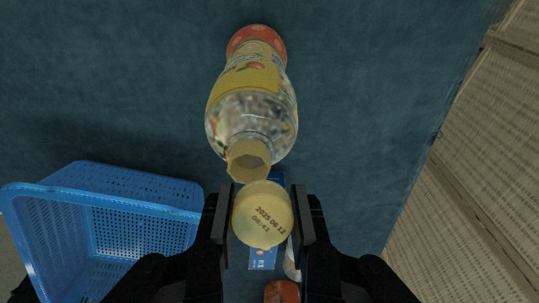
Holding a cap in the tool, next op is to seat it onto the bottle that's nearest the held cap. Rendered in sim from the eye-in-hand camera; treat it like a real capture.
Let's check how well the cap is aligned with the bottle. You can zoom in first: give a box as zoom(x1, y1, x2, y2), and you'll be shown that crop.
zoom(170, 120, 330, 280)
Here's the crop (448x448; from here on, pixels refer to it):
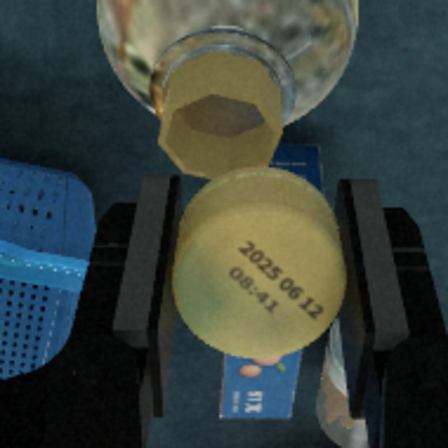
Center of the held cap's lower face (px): (258, 240)
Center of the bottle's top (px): (219, 137)
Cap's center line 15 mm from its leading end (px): (259, 281)
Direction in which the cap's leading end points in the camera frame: [-0.04, -0.28, 0.96]
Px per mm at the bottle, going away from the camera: 3.7
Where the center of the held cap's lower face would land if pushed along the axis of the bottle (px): (258, 171)
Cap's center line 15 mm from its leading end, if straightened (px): (258, 306)
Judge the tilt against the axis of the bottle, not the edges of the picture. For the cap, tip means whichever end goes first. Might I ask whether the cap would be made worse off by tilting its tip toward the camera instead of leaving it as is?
No
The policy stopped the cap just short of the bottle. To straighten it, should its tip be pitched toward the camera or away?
Its tip should be pitched toward the camera.
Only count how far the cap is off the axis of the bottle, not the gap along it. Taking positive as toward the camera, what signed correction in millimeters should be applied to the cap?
+9 mm
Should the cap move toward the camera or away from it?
toward
